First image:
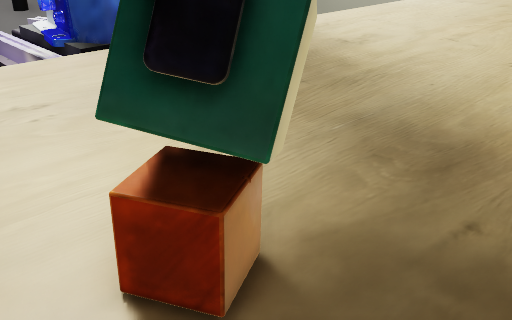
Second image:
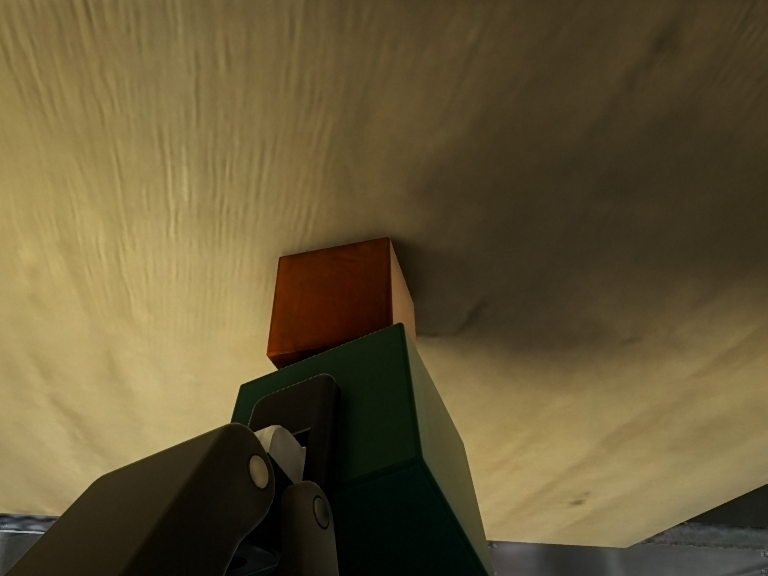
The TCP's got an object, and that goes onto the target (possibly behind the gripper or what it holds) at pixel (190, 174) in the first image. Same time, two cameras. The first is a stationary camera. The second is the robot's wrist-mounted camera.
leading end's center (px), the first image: [200, 137]
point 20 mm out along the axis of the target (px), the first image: [187, 118]
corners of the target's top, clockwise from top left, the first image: [105, 192], [165, 143], [264, 159], [222, 214]
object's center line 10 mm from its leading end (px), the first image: [207, 107]
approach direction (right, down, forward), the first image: [-0.01, 0.90, 0.43]
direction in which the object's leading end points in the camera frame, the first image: [-0.24, 0.96, 0.12]
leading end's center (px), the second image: [356, 414]
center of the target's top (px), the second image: [347, 378]
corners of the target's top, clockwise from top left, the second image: [264, 355], [393, 336], [420, 398], [310, 413]
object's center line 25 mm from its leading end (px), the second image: [356, 480]
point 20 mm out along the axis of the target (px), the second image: [345, 439]
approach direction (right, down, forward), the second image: [-0.01, -0.78, 0.62]
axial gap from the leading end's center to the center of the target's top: 0.0134 m
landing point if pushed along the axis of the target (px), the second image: [357, 375]
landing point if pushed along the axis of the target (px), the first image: [201, 174]

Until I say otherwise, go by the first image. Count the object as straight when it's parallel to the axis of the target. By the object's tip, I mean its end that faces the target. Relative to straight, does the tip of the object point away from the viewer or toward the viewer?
toward

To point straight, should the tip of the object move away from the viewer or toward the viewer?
away

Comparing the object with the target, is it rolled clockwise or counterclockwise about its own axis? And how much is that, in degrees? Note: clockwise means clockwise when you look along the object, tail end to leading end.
9° counterclockwise

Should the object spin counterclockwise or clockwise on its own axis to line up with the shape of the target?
clockwise

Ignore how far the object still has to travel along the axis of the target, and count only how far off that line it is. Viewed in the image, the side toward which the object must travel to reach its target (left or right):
Left

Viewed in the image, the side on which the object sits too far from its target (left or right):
Right

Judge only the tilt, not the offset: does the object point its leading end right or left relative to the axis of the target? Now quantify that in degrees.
16° left

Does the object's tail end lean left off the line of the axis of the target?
no
